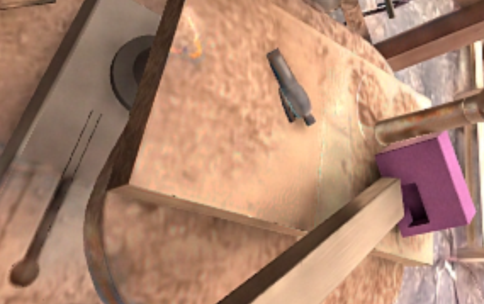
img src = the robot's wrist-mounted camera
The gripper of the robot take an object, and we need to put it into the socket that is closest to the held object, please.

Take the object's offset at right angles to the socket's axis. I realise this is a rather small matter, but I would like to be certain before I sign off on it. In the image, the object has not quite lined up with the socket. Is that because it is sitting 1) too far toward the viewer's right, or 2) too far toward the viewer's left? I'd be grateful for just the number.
2

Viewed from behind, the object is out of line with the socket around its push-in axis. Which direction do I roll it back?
Counterclockwise

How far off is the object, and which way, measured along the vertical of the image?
7.8 mm toward the top
